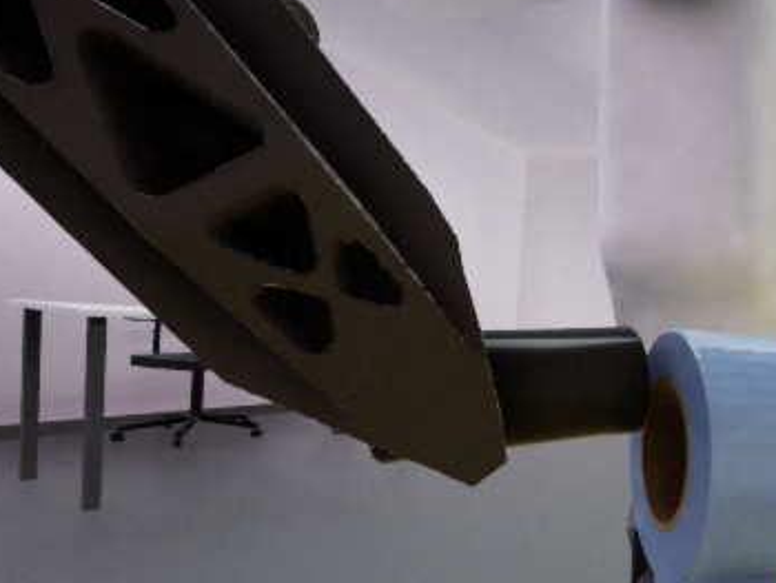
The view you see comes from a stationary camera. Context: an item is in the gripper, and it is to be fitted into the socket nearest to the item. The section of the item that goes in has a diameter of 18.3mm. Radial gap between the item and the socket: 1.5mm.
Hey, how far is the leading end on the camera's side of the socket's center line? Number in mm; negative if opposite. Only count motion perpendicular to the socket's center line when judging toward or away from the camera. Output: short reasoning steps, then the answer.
Leading end at (634, 379), socket at (661, 451)
Gap along the axis ≈ 2.5 mm
Pushed straight in, it lands at (648, 379)
Its miss has a component of 15.7 px away from the camera
Scale that way ≈ 1.85 px/mm
Offset = 15.7 / 1.85 = 8.5 mm
Answer: -8.5
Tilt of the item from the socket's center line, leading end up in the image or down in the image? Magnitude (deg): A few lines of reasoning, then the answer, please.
Leading end at (634, 379)
20 mm back along its center line: (511, 388)
If it were straight, that would be at (511, 373)
The difference has a component of 15.2 px down in the image
At about 6.38 px/mm, that's 15.2 / 6.38 = 2.4 mm
Its tail end leans asin(2.4 / 20) = 7° that way, so its leading end points up in the image
Answer: Up, 7 degrees
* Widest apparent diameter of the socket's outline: 140 px
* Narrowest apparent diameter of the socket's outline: 44 px
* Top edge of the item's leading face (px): (629, 326)
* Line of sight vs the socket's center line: 71 degrees
